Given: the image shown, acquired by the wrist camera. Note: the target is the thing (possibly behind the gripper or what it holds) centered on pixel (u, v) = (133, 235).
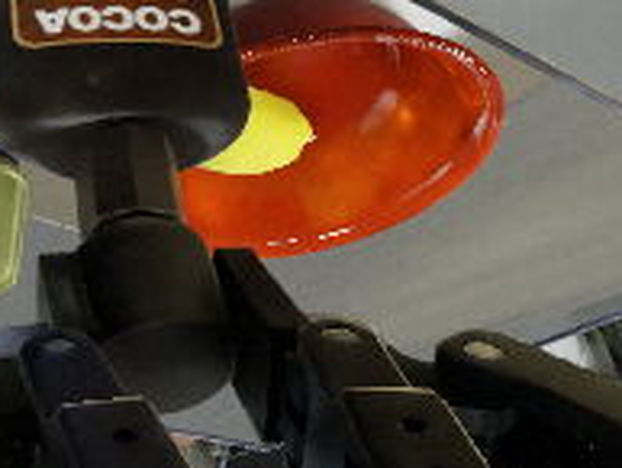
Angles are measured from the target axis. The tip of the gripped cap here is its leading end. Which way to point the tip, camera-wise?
Toward the camera.

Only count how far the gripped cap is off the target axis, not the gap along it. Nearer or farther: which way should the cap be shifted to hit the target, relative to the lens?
Farther

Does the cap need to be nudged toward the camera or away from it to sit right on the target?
Away from it

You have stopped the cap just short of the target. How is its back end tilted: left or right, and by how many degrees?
Right, 3°

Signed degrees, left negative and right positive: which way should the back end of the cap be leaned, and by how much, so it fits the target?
-3°

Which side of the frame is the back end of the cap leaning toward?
Right
